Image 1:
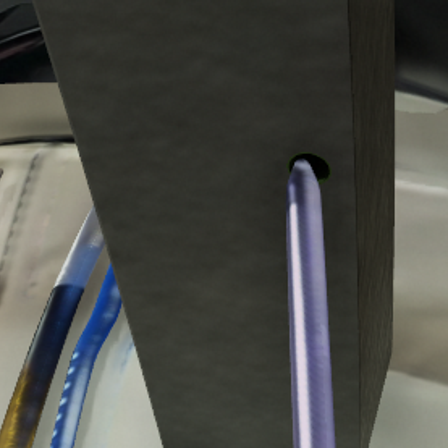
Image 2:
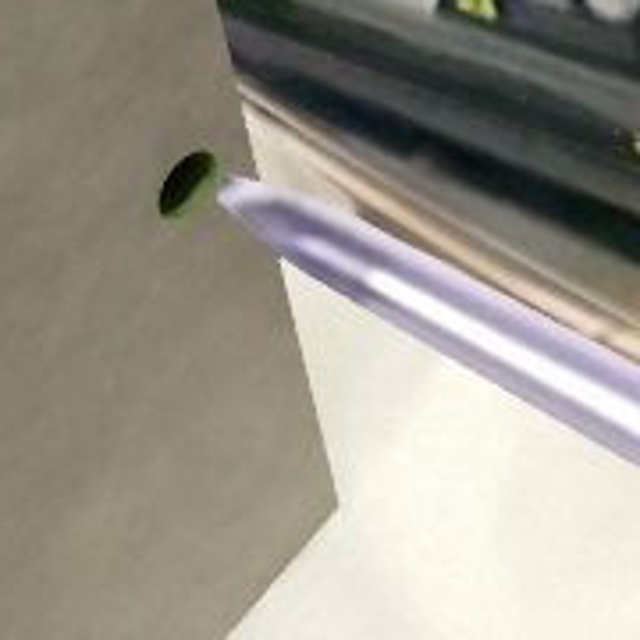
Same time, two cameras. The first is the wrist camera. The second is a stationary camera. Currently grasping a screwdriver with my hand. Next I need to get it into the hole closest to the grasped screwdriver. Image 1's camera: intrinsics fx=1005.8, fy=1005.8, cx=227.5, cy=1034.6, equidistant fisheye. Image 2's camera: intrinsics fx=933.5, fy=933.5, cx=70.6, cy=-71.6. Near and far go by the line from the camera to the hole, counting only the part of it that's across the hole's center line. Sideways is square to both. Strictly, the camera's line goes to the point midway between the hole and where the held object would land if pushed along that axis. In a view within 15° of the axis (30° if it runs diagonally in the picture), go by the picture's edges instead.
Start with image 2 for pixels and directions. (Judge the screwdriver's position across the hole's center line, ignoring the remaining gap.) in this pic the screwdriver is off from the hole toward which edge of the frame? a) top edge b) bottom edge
a
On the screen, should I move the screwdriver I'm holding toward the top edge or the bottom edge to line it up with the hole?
bottom
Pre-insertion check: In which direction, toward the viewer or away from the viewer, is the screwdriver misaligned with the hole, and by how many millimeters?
Toward the viewer, 4.3 mm
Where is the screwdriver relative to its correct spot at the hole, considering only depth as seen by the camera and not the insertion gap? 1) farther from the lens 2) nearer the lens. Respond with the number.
2
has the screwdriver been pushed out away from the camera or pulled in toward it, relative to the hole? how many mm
pulled in toward the camera, 4.3 mm
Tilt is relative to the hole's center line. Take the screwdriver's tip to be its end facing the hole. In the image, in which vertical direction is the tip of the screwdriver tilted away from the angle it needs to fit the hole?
Down
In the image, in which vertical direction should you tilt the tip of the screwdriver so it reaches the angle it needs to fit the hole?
Up
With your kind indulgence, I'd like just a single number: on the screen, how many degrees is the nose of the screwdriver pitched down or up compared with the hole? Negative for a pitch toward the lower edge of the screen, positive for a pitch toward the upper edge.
-9.5°
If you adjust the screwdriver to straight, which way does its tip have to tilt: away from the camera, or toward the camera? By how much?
Away from the camera, 10.9 degrees
